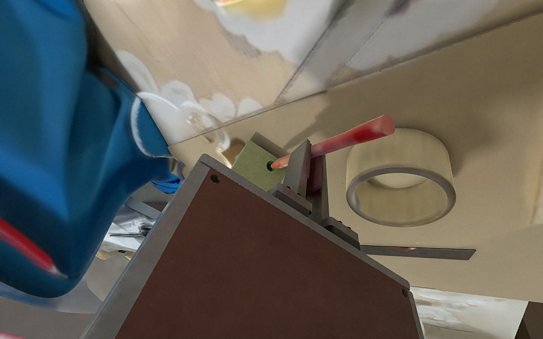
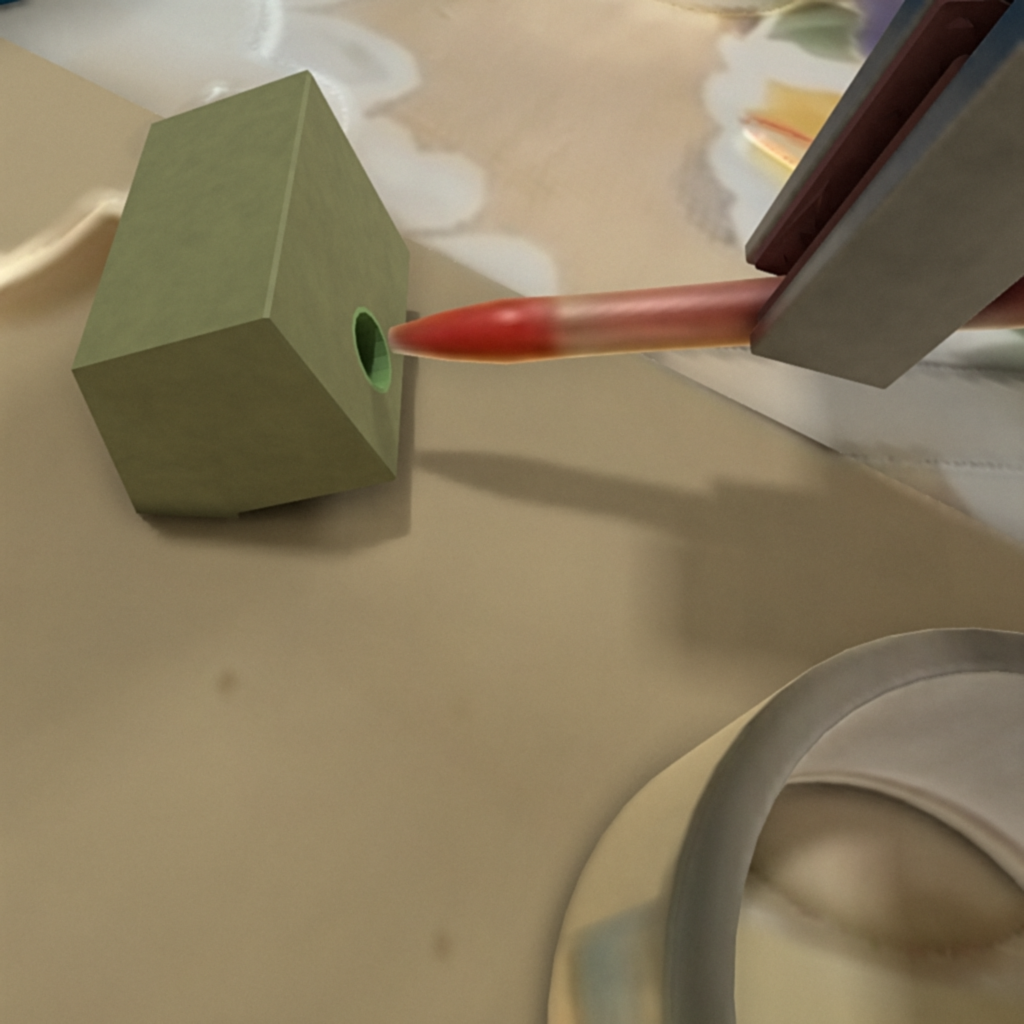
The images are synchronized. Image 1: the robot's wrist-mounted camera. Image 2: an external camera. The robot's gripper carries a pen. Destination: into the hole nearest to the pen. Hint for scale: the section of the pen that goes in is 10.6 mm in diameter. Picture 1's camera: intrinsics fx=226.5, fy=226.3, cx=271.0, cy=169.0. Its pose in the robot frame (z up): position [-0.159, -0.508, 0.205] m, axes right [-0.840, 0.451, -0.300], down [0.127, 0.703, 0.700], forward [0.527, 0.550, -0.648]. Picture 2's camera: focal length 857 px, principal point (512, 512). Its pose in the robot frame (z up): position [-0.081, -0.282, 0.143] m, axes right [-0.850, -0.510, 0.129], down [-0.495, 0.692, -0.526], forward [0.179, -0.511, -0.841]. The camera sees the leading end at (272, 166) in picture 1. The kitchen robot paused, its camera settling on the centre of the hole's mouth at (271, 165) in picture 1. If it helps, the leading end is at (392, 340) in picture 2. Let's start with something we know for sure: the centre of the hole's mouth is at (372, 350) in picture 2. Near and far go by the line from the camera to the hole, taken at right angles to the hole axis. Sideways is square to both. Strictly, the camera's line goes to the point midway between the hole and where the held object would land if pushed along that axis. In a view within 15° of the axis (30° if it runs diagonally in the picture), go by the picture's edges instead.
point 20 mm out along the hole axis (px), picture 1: (277, 163)
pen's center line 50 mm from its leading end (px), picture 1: (295, 157)
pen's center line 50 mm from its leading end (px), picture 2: (692, 316)
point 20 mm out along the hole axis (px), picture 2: (482, 323)
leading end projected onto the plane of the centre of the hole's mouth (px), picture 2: (370, 345)
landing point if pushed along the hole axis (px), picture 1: (271, 166)

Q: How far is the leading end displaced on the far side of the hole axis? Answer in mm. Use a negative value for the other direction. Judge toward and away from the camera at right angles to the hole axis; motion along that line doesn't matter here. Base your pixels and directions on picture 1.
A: -1

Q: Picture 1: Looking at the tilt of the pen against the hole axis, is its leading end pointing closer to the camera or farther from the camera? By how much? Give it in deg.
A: closer, 8 deg

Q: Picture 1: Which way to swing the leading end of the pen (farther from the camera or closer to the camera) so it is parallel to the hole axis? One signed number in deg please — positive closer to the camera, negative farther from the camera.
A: -8

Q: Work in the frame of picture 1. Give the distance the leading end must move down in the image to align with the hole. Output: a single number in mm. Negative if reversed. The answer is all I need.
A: -1

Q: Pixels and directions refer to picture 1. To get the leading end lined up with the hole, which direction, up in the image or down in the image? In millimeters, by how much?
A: up, 1 mm
